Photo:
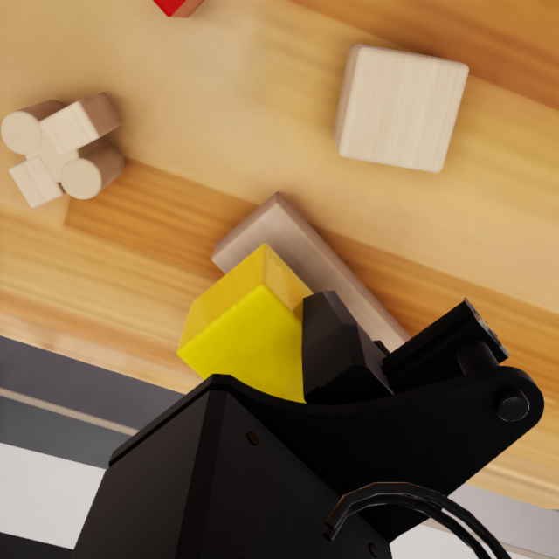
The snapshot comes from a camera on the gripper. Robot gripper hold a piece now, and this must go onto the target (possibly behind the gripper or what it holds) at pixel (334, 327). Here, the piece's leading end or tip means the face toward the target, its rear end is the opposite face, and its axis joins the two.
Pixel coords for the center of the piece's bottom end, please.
[296, 342]

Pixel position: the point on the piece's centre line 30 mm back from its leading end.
[298, 399]

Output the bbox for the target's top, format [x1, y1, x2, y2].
[208, 200, 450, 435]

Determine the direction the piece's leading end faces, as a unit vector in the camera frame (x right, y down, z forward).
[0.00, -0.39, 0.92]

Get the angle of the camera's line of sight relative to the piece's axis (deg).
29°

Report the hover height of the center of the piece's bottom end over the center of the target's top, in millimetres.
15.7 mm

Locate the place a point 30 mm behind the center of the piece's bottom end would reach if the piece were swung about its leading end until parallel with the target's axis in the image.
[297, 398]

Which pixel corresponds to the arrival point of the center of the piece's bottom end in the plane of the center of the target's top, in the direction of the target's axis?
[295, 319]

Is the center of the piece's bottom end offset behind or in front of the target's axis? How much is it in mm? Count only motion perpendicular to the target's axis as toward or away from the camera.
in front, 4.1 mm

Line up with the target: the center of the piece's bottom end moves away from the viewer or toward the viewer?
away

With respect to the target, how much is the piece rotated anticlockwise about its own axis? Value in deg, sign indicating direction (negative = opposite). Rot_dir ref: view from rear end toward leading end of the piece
0

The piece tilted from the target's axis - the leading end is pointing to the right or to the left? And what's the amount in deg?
left, 1°

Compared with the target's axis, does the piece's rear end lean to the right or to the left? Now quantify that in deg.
right, 1°

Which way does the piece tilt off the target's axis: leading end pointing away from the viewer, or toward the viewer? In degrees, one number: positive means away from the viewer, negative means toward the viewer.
-1
